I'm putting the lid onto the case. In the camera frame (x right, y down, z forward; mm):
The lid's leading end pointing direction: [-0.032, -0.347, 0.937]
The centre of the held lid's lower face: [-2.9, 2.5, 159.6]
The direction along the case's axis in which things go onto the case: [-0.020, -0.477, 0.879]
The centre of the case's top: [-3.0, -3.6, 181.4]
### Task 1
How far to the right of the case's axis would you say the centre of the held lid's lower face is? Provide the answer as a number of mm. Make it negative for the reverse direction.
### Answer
-0.3
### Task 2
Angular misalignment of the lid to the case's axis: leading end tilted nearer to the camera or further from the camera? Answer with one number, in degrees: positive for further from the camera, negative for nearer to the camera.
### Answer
8
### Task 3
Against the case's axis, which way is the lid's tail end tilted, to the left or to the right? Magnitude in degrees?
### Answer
Right, 1°
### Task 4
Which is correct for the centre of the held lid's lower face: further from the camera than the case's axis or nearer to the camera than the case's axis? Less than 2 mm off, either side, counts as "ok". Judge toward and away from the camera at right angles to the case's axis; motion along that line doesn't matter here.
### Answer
Nearer
